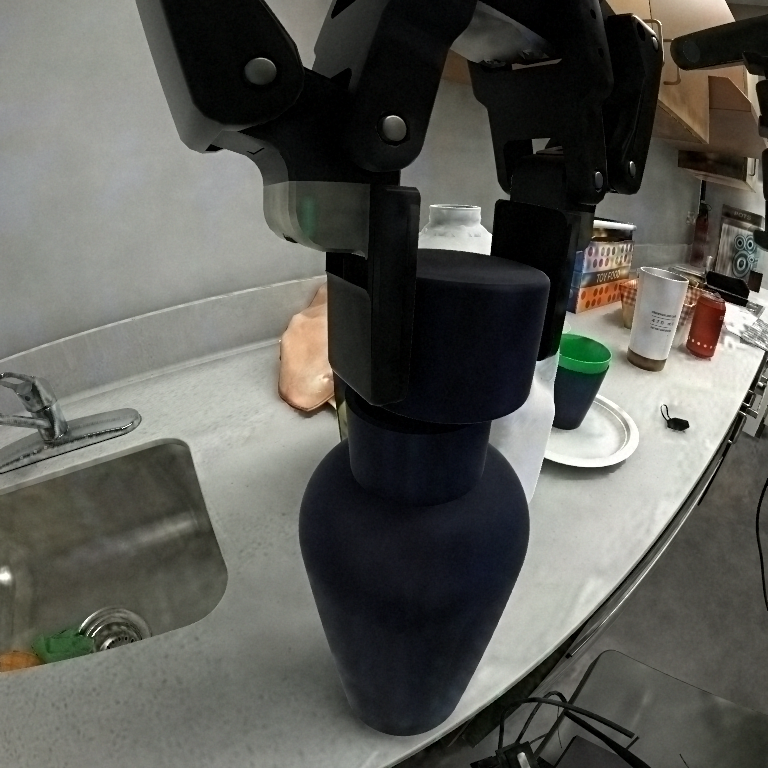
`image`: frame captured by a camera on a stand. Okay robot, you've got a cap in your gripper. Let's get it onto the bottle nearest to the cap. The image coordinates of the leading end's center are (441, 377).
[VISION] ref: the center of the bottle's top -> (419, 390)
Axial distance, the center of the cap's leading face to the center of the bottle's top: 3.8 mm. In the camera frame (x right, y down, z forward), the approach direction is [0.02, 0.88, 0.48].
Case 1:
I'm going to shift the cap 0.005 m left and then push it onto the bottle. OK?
Not yet. Tilt the cap's rear end 3 degrees left, pivoting on its leading end. Then make that move, and push it straight on.

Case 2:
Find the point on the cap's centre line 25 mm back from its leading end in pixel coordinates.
(451, 272)

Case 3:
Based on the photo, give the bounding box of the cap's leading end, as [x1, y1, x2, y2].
[351, 344, 529, 426]

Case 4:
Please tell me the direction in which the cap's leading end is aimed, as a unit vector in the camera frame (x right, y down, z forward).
[-0.03, 0.89, 0.46]

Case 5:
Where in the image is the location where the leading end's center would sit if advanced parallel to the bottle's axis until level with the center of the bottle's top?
(440, 391)

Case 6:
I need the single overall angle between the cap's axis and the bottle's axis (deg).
3 degrees
